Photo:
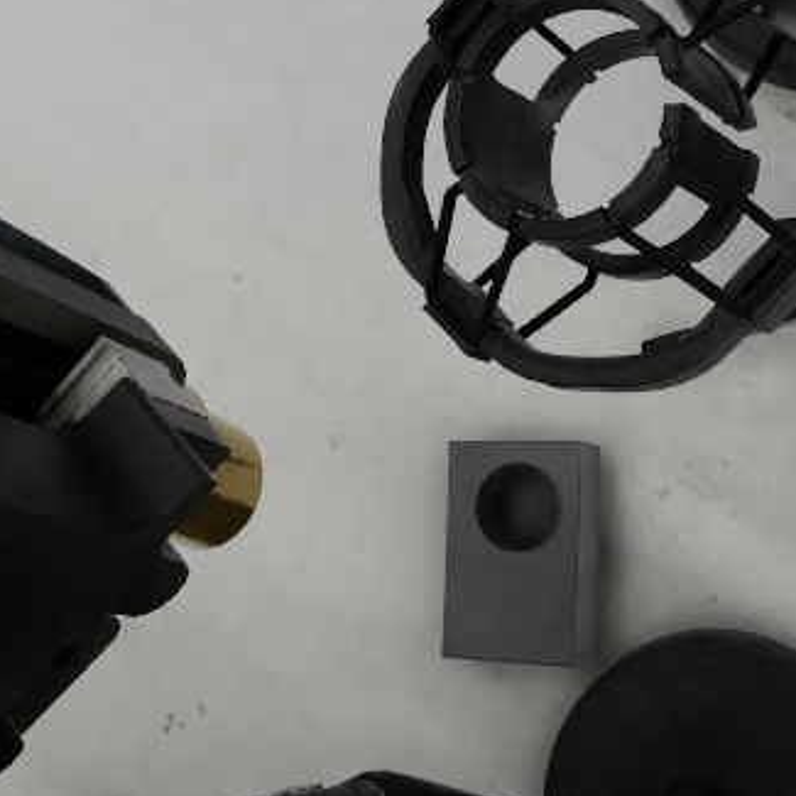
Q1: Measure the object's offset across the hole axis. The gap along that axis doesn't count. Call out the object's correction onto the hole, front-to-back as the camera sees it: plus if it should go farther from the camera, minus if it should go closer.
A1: -1.4 mm

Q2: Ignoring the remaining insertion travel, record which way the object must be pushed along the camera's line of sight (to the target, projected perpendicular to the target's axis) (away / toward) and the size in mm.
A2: Toward, 1.4 mm

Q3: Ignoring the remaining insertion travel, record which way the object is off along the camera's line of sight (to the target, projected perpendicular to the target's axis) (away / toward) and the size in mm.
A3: Away, 1.4 mm

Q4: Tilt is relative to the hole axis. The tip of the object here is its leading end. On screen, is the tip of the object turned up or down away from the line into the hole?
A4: down

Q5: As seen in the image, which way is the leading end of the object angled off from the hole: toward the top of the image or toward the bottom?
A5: bottom

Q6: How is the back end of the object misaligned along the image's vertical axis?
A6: Tilted up

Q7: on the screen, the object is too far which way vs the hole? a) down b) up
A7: b

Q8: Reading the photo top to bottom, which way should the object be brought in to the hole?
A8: Toward the bottom
